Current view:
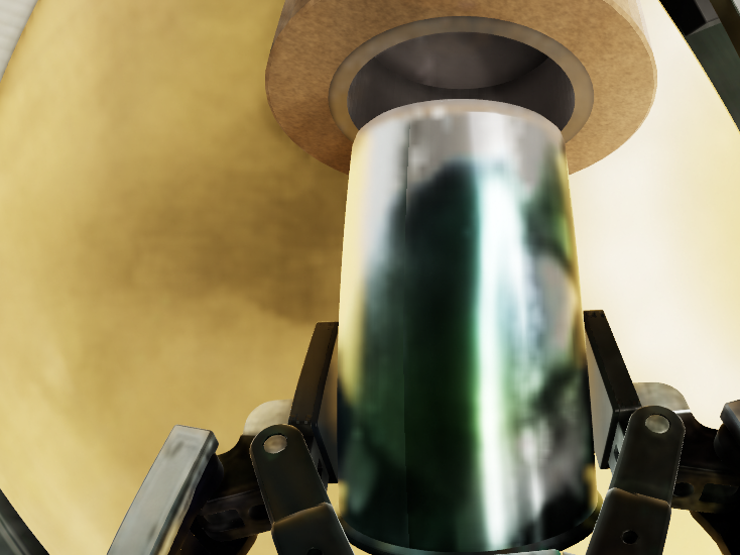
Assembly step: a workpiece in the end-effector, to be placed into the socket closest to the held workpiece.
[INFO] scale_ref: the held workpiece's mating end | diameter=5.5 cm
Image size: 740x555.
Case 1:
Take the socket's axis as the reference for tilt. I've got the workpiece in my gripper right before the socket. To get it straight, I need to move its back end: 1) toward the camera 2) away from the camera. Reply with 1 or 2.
1
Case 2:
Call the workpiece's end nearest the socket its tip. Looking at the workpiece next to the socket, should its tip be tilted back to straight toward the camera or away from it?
Its tip should be tilted back away from the camera.
